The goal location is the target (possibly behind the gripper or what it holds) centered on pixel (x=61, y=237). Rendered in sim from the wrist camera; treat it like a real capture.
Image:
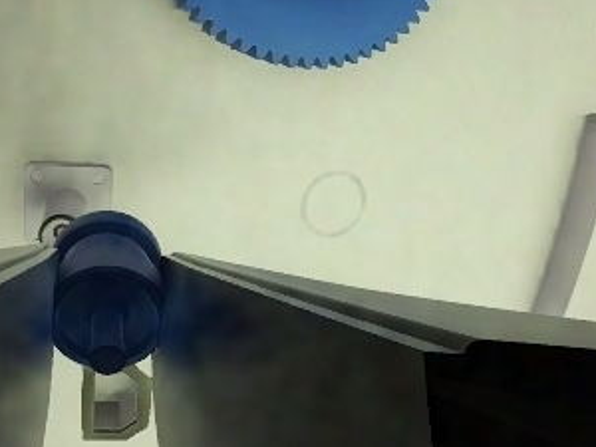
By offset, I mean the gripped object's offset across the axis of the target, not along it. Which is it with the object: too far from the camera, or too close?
Too close to the camera, 8 mm.

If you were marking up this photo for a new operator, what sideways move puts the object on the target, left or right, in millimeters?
Left, 7 mm
